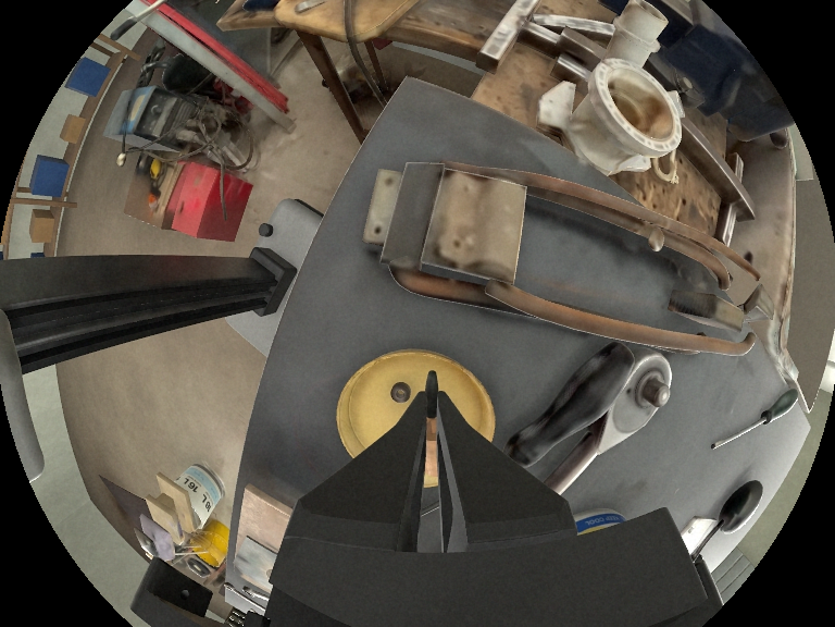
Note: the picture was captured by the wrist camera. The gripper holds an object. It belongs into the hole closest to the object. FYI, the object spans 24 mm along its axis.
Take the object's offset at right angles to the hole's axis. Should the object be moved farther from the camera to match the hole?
Yes
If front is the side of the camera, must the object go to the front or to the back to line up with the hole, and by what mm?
To the back, 3 mm.
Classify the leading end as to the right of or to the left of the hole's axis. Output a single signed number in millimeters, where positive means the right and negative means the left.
-1
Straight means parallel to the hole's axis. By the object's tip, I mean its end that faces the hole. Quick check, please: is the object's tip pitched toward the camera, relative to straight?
No
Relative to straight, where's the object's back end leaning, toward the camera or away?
It's leaning toward the camera.
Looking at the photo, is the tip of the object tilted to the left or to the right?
To the left.
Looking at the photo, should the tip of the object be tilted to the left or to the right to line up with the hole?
To the right.
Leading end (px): [431, 414]
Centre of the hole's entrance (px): [434, 426]
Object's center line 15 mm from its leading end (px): [431, 389]
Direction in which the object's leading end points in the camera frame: [0.03, 0.87, 0.50]
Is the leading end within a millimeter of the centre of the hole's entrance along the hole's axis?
No
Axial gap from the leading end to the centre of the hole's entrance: 10 mm
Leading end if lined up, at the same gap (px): [432, 409]
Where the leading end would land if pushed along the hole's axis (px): [433, 431]
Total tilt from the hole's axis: 10°
